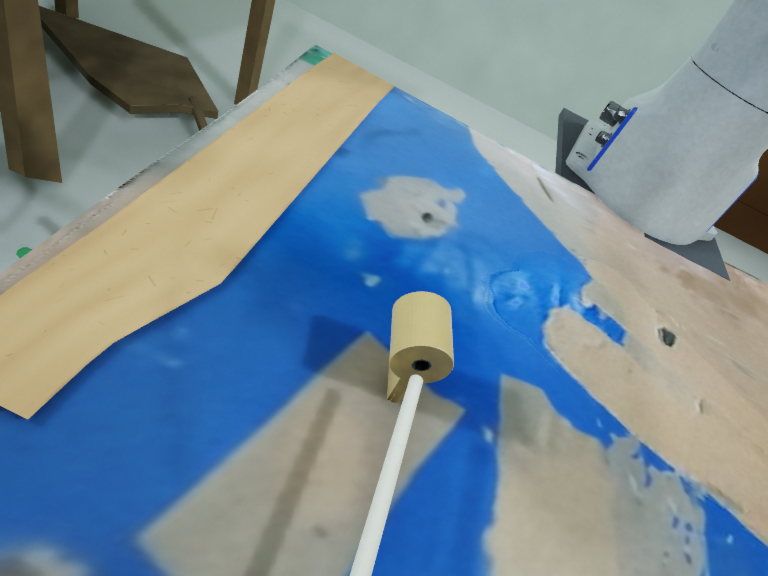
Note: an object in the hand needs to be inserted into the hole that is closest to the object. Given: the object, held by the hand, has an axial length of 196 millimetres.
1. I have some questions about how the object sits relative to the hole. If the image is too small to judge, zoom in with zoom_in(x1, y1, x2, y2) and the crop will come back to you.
zoom_in(350, 340, 460, 450)
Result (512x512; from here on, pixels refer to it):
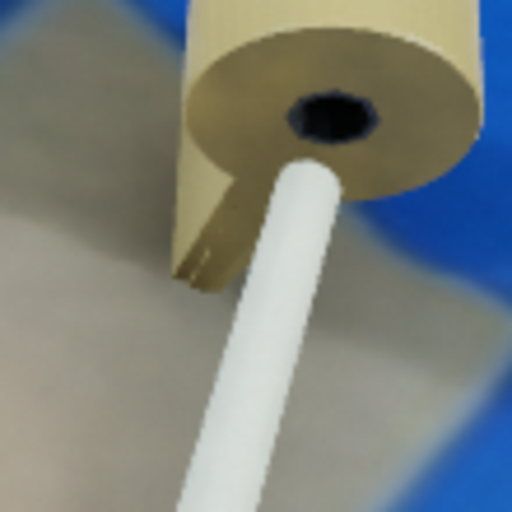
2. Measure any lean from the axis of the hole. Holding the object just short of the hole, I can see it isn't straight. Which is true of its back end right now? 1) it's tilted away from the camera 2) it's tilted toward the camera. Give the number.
2
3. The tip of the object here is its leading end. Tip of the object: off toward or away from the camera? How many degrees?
Away, 5°
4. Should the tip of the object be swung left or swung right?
It should be swung left.
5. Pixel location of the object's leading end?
(312, 175)
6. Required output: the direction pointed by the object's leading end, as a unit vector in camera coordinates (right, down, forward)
[0.26, -0.63, 0.73]
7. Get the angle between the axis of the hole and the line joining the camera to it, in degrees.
54
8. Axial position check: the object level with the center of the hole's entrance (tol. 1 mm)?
no
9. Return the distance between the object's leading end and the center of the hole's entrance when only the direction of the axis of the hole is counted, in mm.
7.2
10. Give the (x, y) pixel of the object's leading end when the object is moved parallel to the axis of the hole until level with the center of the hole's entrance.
(312, 118)
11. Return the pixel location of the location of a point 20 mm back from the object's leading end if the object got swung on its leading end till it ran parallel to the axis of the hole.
(310, 347)
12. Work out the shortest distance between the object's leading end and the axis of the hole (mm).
2.1
